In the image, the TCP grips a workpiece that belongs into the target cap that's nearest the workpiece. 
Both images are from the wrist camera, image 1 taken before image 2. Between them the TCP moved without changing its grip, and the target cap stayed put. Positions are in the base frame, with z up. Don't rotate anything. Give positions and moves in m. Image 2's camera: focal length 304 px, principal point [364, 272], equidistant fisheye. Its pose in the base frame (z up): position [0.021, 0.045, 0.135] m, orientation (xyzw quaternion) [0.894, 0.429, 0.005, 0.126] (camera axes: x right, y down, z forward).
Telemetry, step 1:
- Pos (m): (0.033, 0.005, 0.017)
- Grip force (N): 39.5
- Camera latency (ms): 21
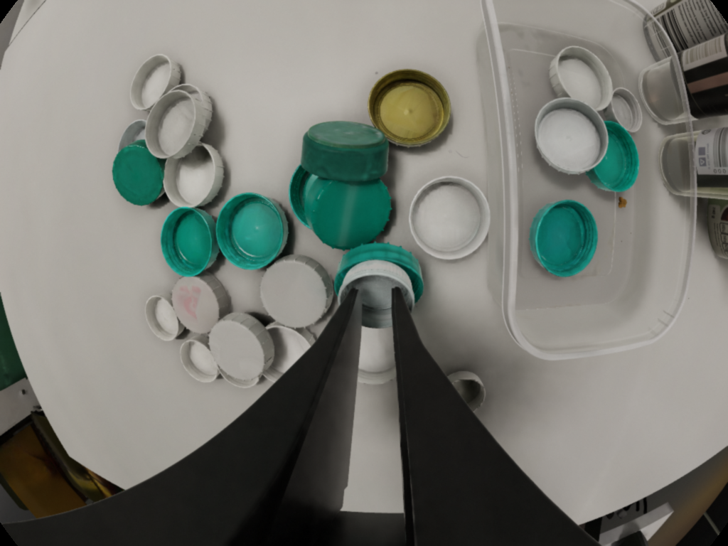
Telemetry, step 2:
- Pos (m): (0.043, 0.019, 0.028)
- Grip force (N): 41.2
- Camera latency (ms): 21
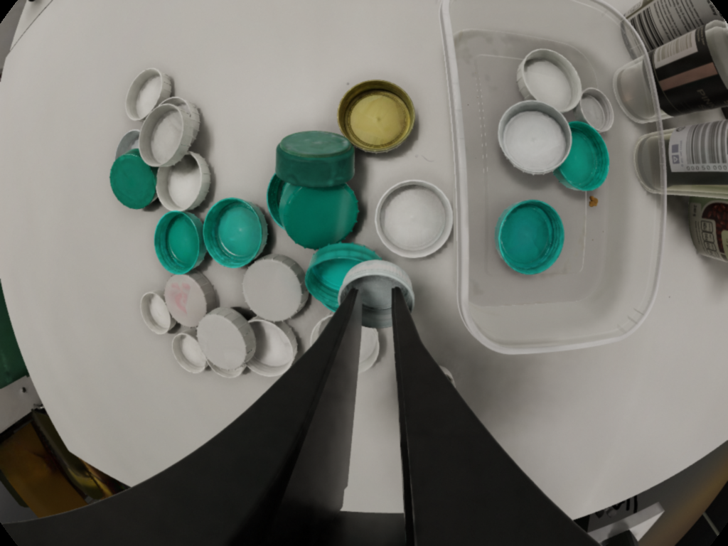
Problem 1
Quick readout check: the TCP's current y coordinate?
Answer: 0.019 m
